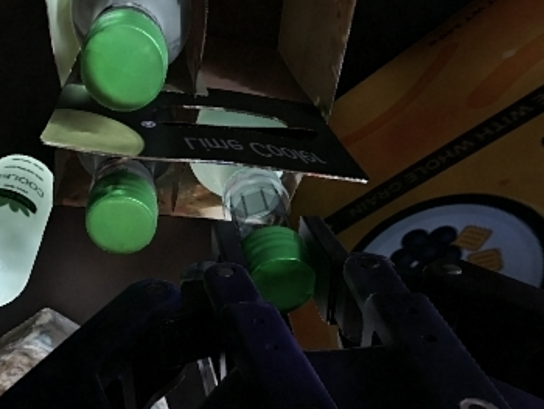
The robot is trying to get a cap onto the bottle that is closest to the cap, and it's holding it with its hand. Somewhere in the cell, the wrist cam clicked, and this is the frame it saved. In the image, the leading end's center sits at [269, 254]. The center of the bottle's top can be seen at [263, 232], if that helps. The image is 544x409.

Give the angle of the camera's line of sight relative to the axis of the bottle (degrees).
36.4 degrees
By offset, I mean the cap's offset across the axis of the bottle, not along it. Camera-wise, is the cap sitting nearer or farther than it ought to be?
farther
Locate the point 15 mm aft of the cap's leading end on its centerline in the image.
[278, 283]
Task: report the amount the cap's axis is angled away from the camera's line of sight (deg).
40.3 degrees
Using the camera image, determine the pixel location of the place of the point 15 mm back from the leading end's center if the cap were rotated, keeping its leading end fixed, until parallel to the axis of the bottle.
[277, 283]
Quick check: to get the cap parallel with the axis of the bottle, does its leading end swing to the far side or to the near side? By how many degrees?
Far side, 1.3 degrees
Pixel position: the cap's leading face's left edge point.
[233, 265]
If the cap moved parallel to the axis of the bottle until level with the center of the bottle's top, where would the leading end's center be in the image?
[264, 240]
